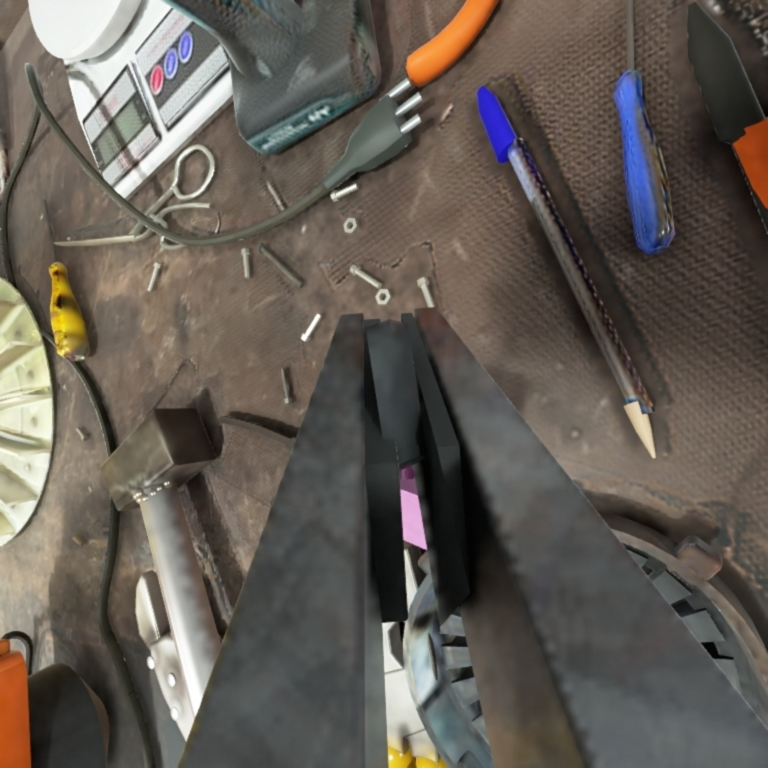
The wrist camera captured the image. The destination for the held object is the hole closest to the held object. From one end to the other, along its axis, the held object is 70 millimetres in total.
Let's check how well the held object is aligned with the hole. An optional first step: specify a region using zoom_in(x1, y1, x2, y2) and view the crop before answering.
zoom_in(290, 340, 480, 530)
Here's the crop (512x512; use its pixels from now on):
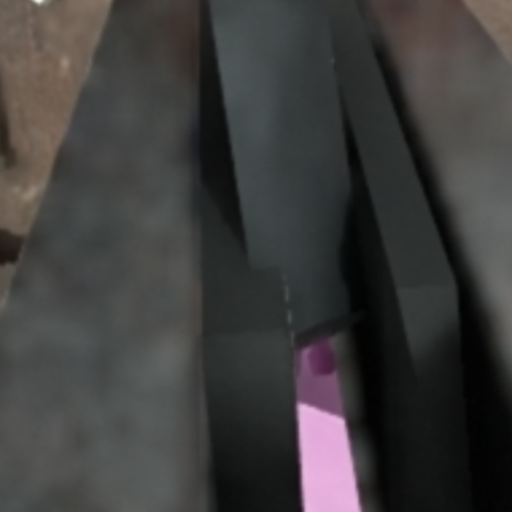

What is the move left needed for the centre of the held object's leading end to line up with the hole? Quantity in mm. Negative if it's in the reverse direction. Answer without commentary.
-3

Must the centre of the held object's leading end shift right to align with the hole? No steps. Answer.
Yes

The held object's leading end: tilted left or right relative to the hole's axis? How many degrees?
0°

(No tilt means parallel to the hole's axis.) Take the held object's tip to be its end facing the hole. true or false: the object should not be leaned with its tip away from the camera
true

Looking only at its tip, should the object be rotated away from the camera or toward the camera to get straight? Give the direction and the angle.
Toward the camera, 26°

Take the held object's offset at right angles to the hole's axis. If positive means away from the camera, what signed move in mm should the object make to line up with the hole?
+3 mm

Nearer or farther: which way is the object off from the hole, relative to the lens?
Nearer

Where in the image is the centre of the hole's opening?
(327, 354)

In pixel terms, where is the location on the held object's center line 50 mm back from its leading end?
(274, 144)

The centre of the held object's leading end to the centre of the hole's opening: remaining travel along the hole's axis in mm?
1 mm

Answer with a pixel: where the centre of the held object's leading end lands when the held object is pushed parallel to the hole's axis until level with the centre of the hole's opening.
(296, 376)
